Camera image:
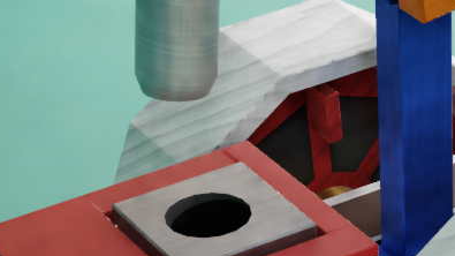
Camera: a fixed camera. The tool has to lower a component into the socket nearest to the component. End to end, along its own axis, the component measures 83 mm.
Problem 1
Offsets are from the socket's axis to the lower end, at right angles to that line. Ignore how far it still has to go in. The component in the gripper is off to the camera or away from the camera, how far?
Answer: Away from the camera, 8.5 mm.

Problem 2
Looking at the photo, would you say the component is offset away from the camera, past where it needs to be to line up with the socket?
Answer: Yes

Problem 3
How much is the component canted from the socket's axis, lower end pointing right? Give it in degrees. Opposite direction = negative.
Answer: -5.6

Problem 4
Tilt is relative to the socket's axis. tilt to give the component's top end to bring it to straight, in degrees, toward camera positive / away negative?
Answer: +9.1°

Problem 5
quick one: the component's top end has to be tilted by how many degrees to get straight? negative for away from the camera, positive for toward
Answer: +9.1°

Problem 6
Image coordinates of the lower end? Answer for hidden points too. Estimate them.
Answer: [175, 90]

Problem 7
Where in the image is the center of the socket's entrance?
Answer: [208, 215]

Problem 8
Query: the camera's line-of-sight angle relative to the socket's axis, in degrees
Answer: 59.0°

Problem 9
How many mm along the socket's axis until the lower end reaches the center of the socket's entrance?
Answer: 19.8 mm

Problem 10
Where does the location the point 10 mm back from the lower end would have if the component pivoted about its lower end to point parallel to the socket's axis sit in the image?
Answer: [171, 37]

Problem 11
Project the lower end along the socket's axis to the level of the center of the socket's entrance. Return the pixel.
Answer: [184, 191]
